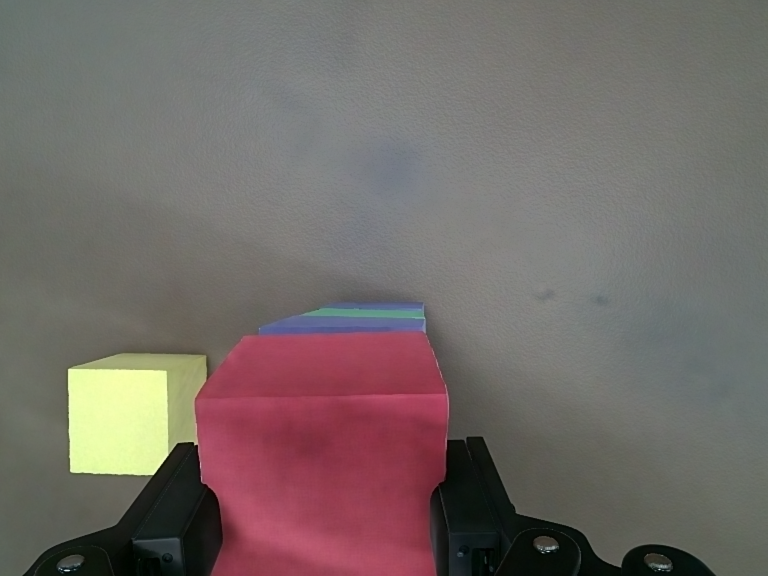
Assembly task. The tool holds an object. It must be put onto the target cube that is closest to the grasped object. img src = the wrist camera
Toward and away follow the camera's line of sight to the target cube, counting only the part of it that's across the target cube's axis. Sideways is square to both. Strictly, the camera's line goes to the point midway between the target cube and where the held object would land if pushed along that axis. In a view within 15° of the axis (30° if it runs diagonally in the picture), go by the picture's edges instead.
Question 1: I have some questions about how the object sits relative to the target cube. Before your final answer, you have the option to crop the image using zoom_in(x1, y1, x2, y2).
zoom_in(210, 230, 530, 550)
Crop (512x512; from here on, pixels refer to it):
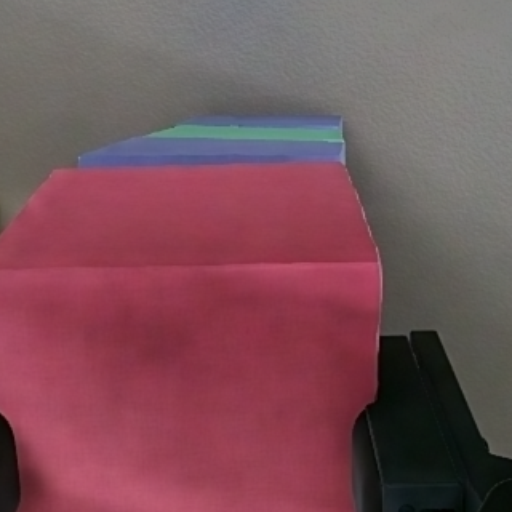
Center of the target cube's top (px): (207,289)
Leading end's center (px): (202,299)
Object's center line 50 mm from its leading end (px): (188,425)
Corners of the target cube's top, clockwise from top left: (75,150), (342,153), (340,429), (76,420)
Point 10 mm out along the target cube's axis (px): (200,300)
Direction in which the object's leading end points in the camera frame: [-0.04, -0.18, 0.98]
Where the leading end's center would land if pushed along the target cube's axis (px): (208,290)
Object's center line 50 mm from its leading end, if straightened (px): (153,378)

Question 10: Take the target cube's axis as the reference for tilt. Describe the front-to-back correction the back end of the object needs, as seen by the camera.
Leaning toward the camera

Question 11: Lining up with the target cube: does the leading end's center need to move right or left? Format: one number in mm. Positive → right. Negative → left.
-0.3

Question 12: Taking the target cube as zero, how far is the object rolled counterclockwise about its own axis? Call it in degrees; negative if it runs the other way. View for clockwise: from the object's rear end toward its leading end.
1

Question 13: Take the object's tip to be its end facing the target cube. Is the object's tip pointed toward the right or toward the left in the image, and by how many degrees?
Toward the left, 10°

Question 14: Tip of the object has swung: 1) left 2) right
1
